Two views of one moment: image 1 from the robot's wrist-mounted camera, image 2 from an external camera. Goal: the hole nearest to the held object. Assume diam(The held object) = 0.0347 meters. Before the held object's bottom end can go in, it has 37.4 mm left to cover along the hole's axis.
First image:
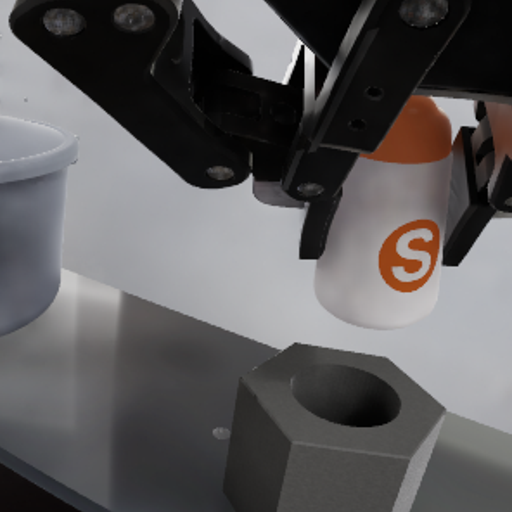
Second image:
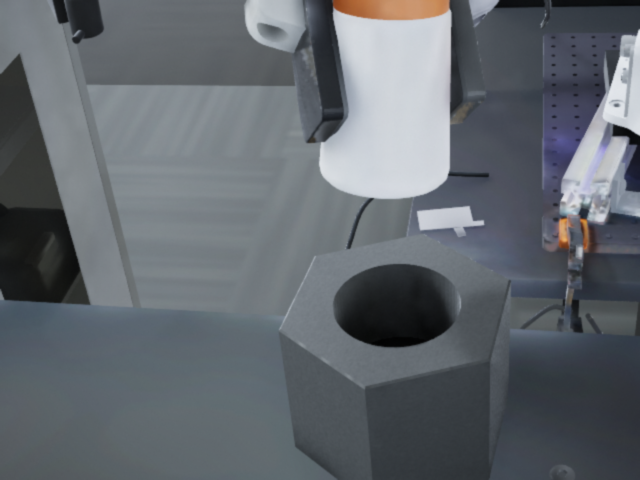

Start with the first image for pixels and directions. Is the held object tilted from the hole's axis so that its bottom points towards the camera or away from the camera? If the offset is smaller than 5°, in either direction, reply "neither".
Away

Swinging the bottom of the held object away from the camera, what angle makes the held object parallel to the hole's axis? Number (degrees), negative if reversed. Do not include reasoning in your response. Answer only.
-12

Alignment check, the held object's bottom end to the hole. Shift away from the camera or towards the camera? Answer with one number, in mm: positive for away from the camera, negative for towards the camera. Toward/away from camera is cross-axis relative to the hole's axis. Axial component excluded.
8

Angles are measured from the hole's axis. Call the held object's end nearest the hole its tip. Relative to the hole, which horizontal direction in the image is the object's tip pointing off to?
Right

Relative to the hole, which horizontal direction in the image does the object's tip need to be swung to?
Left
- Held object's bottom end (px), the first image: (374, 297)
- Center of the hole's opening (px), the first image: (346, 393)
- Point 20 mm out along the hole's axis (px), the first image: (360, 338)
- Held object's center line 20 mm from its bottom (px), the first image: (382, 235)
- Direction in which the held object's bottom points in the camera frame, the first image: [-0.03, 0.79, 0.61]
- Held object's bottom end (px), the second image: (383, 177)
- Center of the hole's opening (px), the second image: (396, 303)
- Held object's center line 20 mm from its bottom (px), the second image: (386, 106)
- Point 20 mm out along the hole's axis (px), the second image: (393, 247)
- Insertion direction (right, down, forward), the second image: [0.09, 0.80, 0.60]
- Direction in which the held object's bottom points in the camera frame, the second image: [-0.01, 0.90, 0.43]
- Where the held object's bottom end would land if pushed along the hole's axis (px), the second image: (390, 285)
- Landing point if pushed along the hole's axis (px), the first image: (346, 407)

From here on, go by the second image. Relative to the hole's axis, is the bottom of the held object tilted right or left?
Left

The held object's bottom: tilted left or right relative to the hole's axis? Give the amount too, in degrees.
5° left

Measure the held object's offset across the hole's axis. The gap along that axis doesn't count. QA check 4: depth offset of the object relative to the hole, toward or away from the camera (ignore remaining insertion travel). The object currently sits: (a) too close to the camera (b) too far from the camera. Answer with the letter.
b
